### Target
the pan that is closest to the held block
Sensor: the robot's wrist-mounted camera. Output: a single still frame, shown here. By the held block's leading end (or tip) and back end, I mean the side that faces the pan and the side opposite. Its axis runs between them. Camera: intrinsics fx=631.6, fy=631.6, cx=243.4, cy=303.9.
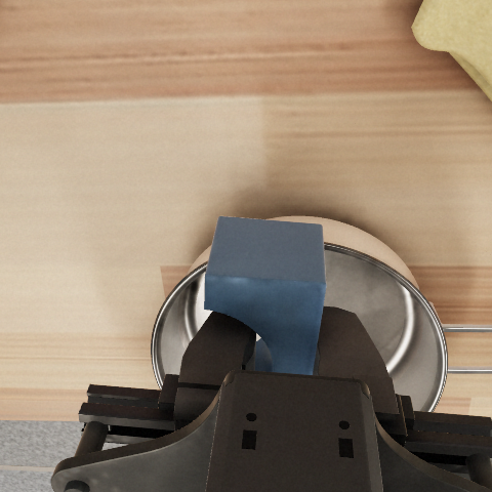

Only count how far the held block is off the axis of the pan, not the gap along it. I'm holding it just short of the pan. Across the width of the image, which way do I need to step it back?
To the right.
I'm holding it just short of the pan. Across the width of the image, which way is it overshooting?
To the left.
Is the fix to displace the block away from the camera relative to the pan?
Yes
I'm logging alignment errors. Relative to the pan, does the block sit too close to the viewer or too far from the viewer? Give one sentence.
It sits too close to the viewer.
